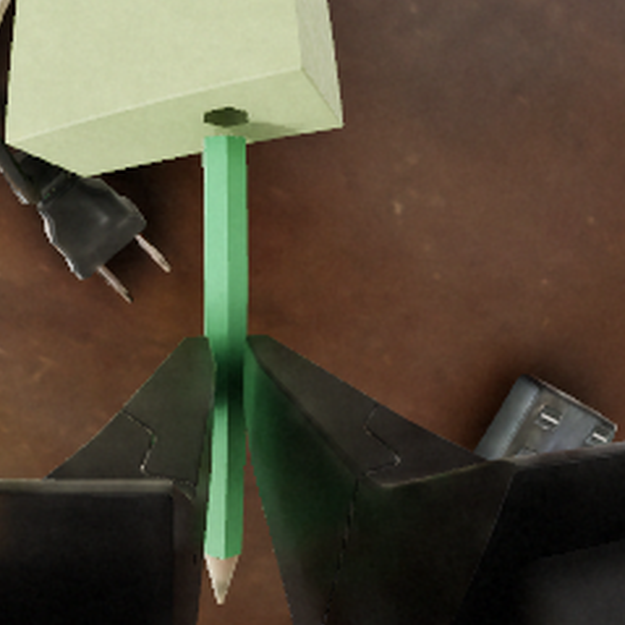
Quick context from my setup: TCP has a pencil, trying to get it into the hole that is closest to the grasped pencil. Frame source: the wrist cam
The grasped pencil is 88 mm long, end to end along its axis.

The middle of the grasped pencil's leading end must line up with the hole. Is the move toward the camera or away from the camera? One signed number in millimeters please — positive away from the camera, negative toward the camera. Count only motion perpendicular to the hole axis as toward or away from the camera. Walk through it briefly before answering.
Leading end at (224,138), hole at (226,117)
Gap along the axis ≈ 2.4 mm
Pushed straight in, it lands at (223,125)
Its miss has a component of 7.7 px away from the camera
Scale that way ≈ 2.35 px/mm
Offset = 7.7 / 2.35 = 3.3 mm
Final answer: -3.3
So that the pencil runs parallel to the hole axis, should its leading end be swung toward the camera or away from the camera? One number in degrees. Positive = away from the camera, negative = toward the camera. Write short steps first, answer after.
If it were straight, the pencil would be seen about 68° from end-on
It's seen about 82° from end-on
Its back end leans 82 - 68 = 14° away from the camera, so its leading end points toward the camera
Final answer: 14
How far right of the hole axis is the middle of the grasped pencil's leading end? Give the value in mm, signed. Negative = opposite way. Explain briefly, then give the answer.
Leading end at (224,138), hole at (226,117)
Gap along the axis ≈ 2.4 mm
Pushed straight in, it lands at (223,125)
Its miss has a component of 3.8 px left
Scale that way ≈ 5.93 px/mm
Offset = 3.8 / 5.93 = 0.6 mm
Final answer: -0.6
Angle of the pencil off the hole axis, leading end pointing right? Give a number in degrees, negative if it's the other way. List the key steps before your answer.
Leading end at (224,138)
50 mm back along its center line: (224,424)
If it were straight, that would be at (232,439)
The difference has a component of 7.7 px left
At about 5.94 px/mm, that's 7.7 / 5.94 = 1.3 mm
Its back end leans asin(1.3 / 50) = 1° that way, so its leading end points right
Final answer: 1
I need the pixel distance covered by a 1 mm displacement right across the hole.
6.0
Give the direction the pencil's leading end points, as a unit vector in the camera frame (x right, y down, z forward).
[-0.01, -0.99, -0.12]
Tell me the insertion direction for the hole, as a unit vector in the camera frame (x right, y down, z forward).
[-0.01, -0.99, 0.12]
